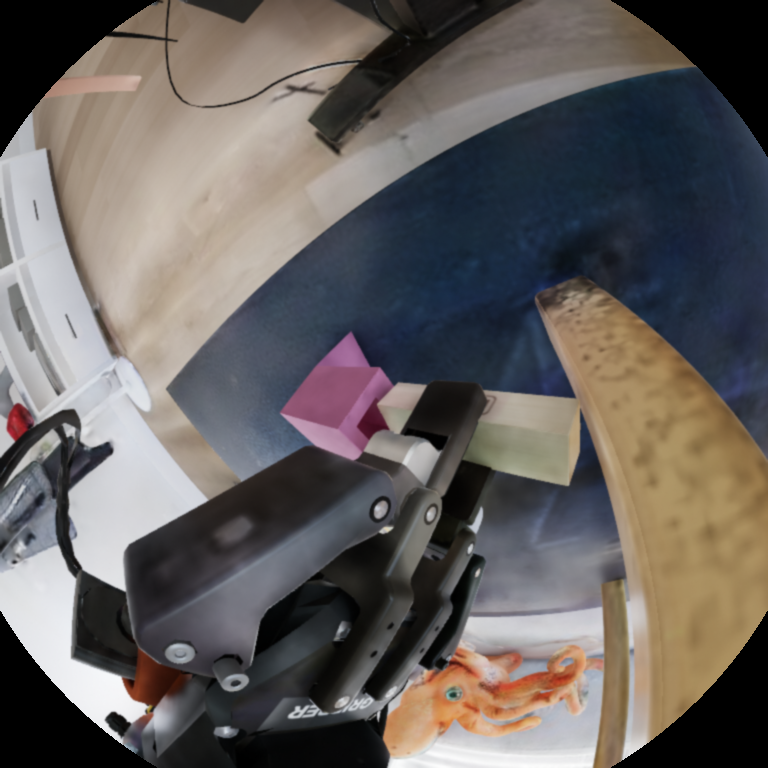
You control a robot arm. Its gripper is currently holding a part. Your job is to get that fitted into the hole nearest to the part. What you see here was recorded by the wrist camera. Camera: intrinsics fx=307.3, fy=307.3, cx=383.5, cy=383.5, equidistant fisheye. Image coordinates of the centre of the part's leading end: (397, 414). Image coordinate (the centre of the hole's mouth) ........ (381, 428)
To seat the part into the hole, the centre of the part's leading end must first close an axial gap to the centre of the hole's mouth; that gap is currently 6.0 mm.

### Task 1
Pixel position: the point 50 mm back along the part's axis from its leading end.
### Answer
(503, 433)
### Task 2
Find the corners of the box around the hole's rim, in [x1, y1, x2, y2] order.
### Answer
[356, 396, 402, 457]
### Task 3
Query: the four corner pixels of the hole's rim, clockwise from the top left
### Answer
(375, 396), (402, 429), (385, 457), (356, 426)
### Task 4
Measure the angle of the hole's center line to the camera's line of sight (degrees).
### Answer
46°
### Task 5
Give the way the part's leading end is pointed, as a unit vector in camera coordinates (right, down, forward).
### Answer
[-0.69, -0.07, 0.72]
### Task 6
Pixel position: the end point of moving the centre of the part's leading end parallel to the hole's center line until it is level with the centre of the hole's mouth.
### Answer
(387, 412)
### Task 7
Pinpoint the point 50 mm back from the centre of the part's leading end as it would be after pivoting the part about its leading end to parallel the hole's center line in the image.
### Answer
(505, 430)
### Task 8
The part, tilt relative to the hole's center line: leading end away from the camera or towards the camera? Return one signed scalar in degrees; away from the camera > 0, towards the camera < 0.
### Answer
1
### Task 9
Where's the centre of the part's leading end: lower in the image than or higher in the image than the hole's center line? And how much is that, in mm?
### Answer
higher, 7 mm
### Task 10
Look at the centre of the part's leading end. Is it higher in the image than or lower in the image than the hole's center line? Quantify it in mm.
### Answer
higher, 7 mm
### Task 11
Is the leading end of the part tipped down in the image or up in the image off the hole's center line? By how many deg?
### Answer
up, 1°
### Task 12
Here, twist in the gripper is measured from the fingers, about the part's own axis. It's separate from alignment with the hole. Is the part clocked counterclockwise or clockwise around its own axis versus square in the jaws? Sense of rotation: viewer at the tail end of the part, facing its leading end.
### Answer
clockwise
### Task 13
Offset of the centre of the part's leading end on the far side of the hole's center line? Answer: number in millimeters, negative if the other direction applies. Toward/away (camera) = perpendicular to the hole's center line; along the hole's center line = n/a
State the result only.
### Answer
3
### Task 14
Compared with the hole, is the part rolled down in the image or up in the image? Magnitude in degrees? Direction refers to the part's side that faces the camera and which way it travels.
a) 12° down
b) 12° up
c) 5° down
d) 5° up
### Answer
b
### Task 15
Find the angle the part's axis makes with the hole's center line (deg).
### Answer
2°
